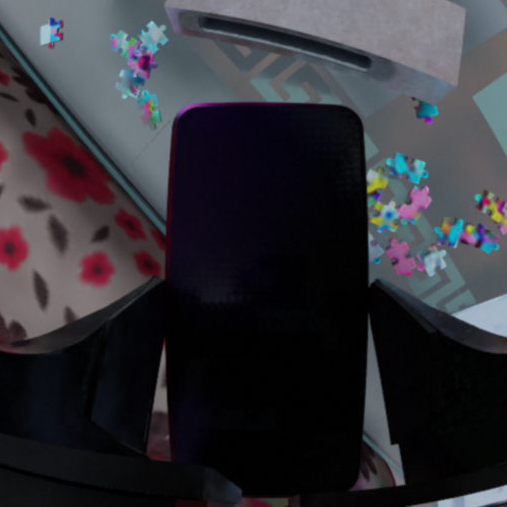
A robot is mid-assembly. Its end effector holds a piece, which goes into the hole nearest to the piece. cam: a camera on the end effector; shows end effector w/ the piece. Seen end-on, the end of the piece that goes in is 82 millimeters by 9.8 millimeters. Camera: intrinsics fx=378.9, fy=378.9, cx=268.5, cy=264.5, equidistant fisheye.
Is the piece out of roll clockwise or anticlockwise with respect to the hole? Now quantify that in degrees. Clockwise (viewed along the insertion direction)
Clockwise, 1°

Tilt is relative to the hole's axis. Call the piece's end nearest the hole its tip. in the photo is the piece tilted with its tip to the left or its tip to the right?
left

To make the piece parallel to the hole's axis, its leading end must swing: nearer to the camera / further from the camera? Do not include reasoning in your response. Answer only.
Nearer

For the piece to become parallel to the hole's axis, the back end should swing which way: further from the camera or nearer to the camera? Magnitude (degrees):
Further, 4°

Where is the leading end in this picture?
[268, 104]

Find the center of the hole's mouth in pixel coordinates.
[282, 40]

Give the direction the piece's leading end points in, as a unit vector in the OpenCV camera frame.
[0.01, -1.00, 0.04]

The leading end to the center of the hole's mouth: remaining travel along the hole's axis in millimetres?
35.5 mm

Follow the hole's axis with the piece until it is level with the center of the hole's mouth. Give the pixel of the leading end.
[291, 42]

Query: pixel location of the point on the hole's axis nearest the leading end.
[259, 102]

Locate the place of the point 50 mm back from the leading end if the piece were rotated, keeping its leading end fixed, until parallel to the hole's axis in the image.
[232, 211]
